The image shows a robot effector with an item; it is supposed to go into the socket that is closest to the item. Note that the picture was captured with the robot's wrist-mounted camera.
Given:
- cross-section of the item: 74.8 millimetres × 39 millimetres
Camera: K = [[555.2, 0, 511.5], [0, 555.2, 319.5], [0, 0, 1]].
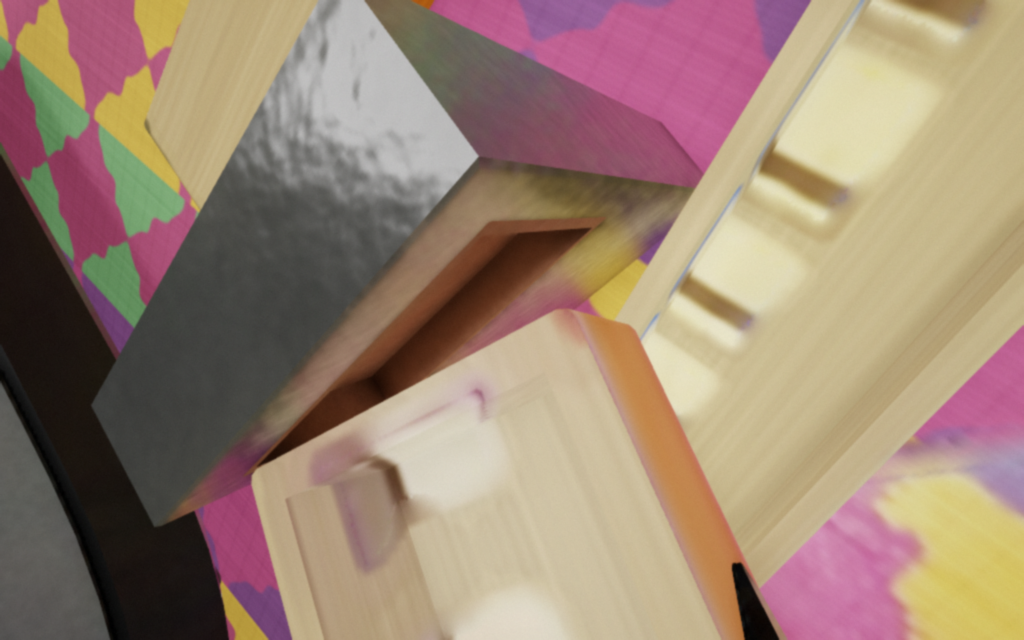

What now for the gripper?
Swing the item's back end 13° right and 3° away from the camera, pivoting on its leading end. Turn it 11° counterclockwise, as seen from its back end. Shift the item 3.4 mm away from the camera. Then slide it straight in.
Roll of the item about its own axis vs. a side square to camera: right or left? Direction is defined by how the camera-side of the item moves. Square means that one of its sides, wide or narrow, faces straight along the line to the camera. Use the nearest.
left
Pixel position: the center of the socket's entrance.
[422, 349]
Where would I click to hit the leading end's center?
[445, 394]
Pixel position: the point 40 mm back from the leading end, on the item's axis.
[518, 590]
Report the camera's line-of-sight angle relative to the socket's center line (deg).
77°
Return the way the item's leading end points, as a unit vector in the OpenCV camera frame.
[-0.37, -0.89, 0.25]
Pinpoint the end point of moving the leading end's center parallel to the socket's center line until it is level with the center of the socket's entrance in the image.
[416, 348]
